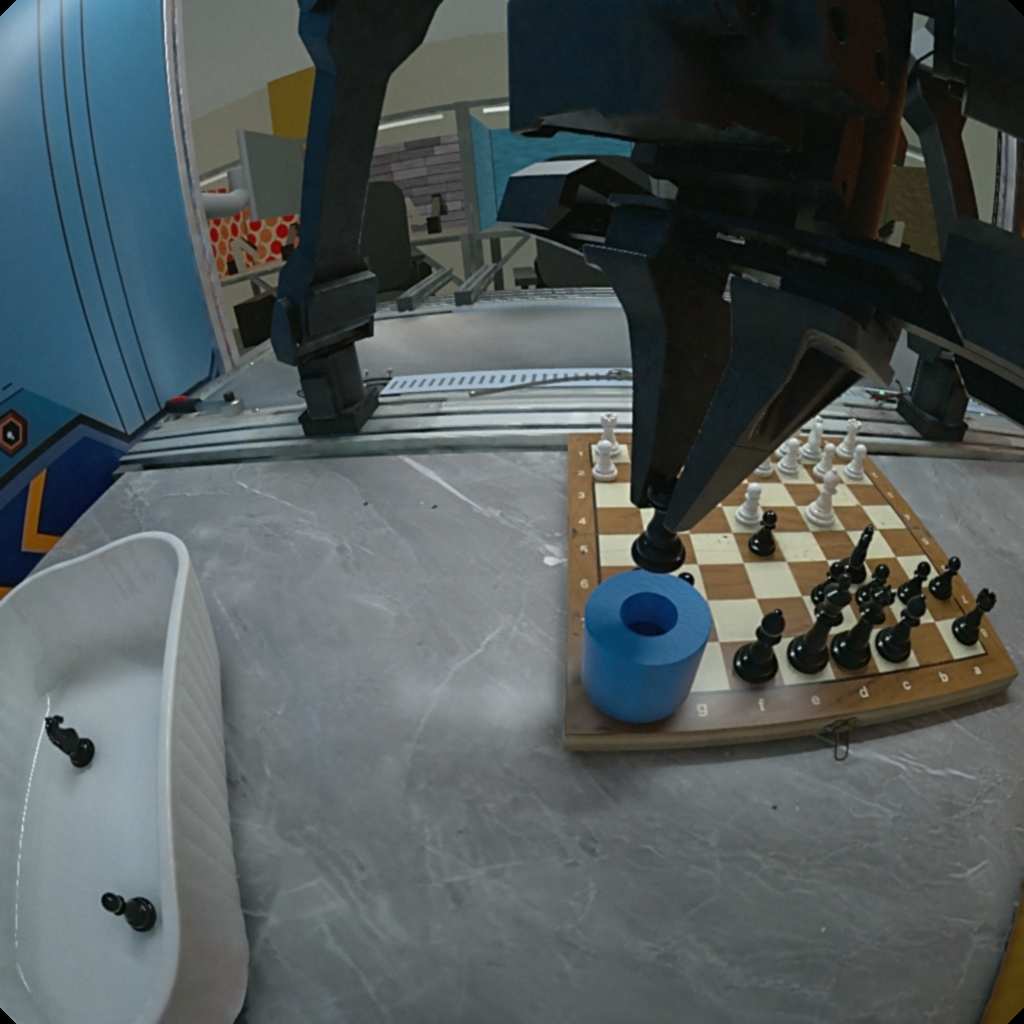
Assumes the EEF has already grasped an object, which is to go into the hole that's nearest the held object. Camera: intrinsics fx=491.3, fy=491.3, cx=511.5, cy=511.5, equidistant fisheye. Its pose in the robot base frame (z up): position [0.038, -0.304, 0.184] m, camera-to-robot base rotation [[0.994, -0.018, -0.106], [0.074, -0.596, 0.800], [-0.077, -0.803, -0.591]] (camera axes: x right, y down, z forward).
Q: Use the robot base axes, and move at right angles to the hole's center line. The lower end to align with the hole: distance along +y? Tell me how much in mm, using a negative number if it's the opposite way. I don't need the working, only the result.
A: -3
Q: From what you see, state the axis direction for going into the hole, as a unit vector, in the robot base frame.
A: [0.00, 0.00, -1.00]
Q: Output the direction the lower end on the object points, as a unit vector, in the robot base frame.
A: [0.00, 0.00, -1.00]
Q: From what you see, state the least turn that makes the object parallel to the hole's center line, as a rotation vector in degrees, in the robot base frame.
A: [0, 0, 0]
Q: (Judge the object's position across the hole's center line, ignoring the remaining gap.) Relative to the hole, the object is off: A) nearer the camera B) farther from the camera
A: B
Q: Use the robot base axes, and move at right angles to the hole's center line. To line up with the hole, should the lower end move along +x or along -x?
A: -x
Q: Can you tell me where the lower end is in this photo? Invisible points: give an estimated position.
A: (657, 556)
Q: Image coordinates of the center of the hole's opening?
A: (649, 613)
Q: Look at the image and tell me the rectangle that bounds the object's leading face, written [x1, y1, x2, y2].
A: [630, 538, 685, 575]
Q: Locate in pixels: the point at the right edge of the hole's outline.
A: (678, 617)
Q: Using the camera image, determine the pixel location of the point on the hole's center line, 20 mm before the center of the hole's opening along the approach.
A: (655, 573)
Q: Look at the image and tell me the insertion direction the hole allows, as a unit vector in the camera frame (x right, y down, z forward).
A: [0.08, 0.80, 0.59]
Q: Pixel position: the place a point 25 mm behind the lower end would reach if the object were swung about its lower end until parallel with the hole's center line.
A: (666, 493)
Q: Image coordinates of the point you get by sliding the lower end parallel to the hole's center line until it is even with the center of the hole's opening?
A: (649, 607)
